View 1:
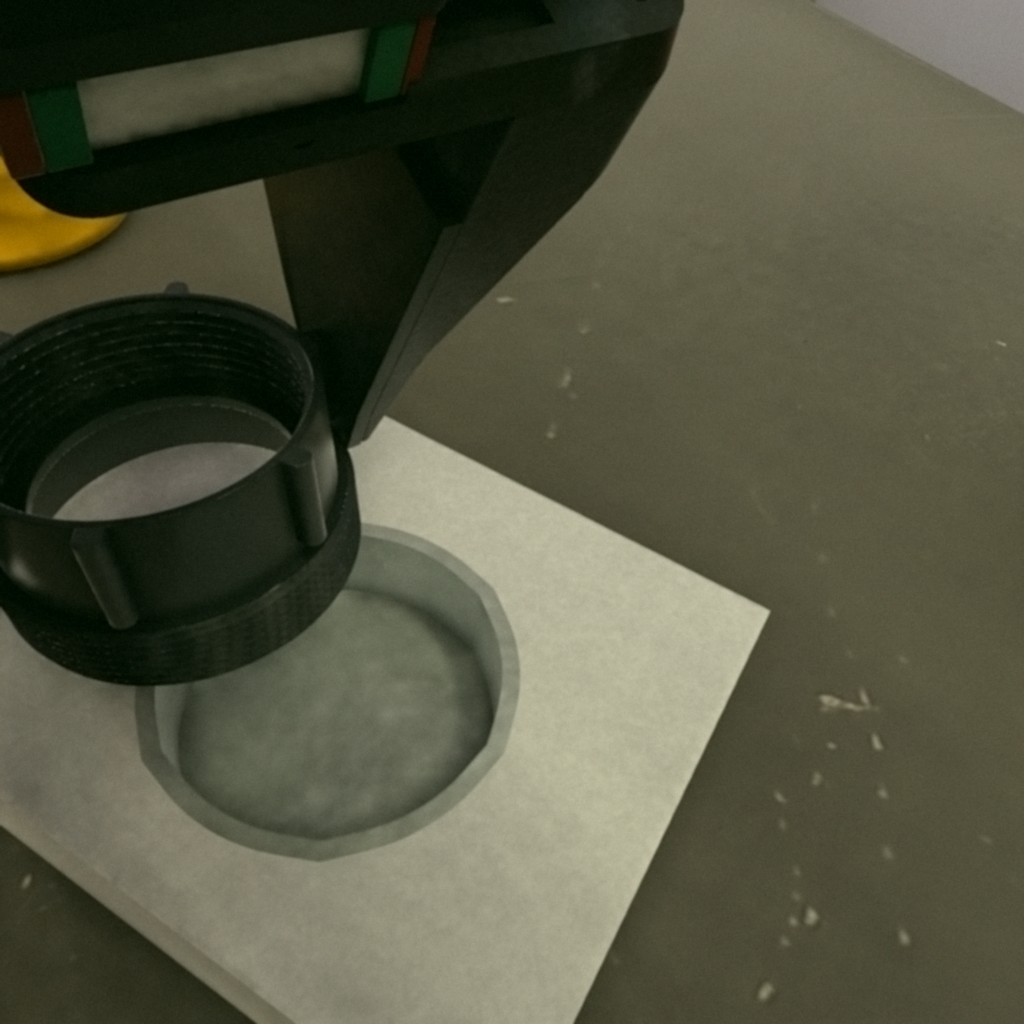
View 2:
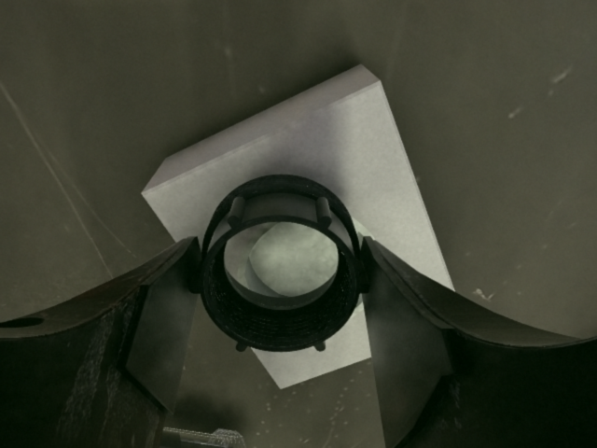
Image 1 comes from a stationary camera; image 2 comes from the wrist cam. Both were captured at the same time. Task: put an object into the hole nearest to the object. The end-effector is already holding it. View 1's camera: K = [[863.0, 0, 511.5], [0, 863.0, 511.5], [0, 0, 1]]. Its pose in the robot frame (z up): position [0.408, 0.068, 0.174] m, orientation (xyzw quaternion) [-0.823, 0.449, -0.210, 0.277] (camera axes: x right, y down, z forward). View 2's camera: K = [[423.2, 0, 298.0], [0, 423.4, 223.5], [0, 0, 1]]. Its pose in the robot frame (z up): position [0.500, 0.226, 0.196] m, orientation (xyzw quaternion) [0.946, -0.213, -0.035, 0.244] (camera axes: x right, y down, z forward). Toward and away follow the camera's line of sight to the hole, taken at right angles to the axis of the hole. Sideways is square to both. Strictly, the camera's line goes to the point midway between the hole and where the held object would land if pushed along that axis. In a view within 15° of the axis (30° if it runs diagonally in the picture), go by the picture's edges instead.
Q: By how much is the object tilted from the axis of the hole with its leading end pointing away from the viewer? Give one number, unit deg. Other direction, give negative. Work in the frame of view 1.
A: -3.6
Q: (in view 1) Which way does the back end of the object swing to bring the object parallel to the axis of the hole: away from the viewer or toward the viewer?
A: toward
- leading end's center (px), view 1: (193, 544)
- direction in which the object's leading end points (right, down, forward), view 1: [-0.04, 0.68, 0.73]
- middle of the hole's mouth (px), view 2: (311, 274)
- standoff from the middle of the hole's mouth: 15 mm
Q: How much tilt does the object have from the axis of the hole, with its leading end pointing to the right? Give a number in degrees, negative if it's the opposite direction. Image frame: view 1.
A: +2.0
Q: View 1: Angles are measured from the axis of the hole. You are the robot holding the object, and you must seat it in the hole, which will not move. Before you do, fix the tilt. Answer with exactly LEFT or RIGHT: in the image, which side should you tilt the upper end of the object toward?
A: RIGHT
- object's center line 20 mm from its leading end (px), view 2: (281, 270)
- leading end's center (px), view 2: (282, 243)
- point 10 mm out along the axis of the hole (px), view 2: (312, 287)
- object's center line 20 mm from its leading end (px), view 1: (162, 456)
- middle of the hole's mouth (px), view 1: (334, 666)
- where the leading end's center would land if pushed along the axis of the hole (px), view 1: (208, 594)
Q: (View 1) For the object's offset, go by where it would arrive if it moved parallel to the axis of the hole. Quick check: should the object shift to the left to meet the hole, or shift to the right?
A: It should shift to the right.
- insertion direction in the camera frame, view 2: [-0.04, -0.48, 0.88]
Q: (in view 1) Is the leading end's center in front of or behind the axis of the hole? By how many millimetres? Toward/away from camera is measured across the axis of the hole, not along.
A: behind, 21 mm
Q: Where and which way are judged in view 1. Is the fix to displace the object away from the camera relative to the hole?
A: No
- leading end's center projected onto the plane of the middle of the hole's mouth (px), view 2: (282, 225)
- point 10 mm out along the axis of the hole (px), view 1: (330, 635)
